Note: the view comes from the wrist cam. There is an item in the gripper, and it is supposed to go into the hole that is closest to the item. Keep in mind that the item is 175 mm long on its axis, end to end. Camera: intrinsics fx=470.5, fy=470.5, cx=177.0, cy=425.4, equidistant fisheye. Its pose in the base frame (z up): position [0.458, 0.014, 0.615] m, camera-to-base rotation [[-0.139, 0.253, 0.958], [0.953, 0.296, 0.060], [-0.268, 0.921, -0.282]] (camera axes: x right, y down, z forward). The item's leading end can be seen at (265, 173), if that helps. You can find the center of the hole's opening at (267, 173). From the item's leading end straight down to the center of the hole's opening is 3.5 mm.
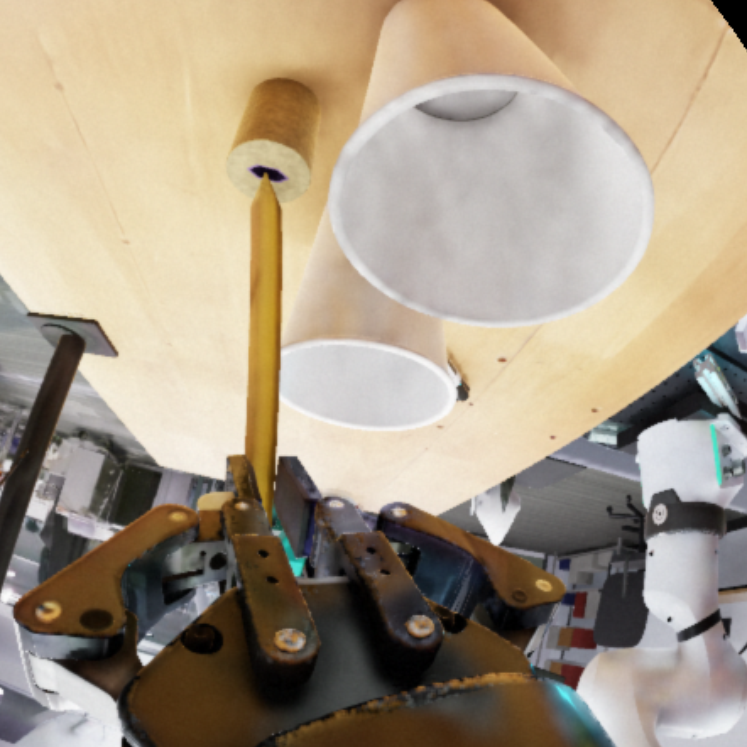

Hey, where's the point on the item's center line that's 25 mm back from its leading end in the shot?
(266, 230)

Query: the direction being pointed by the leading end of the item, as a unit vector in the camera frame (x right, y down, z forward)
[0.03, -1.00, -0.09]

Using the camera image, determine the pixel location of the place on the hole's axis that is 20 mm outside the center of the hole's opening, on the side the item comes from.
(259, 206)

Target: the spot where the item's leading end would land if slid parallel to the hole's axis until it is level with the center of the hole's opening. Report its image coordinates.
(267, 168)

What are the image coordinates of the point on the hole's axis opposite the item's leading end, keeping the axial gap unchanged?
(266, 178)

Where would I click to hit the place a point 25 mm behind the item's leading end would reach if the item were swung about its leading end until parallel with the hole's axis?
(254, 215)

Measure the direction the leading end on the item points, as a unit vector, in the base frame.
[-0.34, -0.27, -0.90]

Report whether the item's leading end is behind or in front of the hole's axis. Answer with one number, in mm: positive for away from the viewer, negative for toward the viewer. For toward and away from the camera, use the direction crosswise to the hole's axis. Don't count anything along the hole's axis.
-3

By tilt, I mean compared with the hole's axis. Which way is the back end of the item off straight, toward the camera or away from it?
Away from the camera, by 22°.

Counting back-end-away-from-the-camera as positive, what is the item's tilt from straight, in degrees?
22 degrees

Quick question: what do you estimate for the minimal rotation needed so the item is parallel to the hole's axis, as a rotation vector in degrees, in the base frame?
[16, -20, 0]

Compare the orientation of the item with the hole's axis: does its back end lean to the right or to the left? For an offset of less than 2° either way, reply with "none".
right

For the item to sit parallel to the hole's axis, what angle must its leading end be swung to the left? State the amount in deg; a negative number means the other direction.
-13

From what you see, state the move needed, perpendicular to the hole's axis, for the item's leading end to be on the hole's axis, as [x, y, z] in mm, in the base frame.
[2.8, 1.2, 0.0]

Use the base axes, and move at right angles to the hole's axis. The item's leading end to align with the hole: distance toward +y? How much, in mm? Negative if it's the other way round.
1
